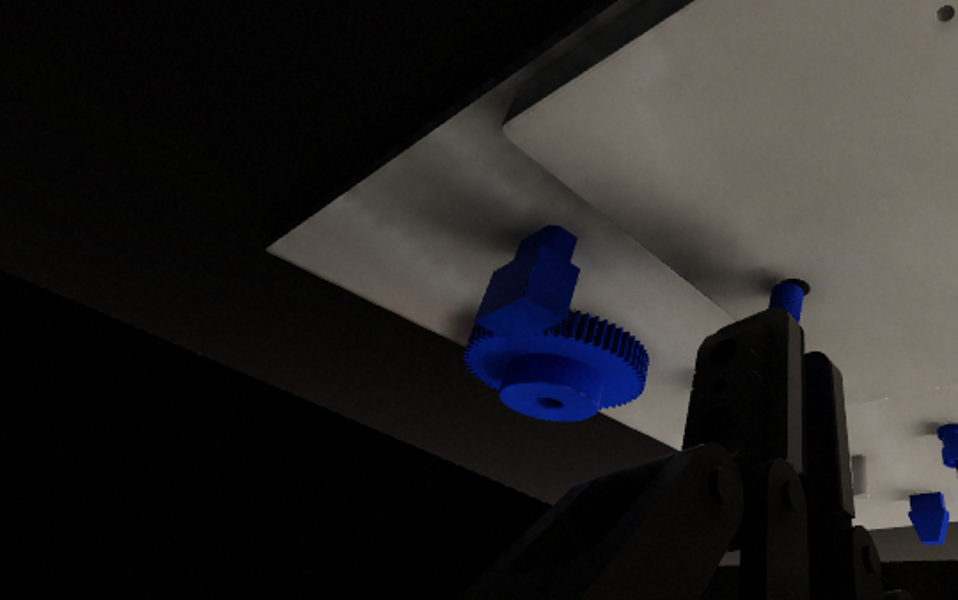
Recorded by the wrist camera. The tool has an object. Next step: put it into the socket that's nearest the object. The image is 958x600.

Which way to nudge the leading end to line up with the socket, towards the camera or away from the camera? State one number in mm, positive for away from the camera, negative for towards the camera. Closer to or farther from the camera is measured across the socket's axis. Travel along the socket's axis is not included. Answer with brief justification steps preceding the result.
Leading end at (787, 292), socket at (792, 289)
Gap along the axis ≈ 1.9 mm
Pushed straight in, it lands at (787, 286)
Its miss has a component of 2.6 px towards the camera
Scale that way ≈ 2.19 px/mm
Offset = 2.6 / 2.19 = 1.2 mm
So: 1.2
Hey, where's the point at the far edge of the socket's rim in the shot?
(792, 298)
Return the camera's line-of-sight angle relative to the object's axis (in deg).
52
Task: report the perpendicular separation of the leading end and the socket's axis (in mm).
1.6
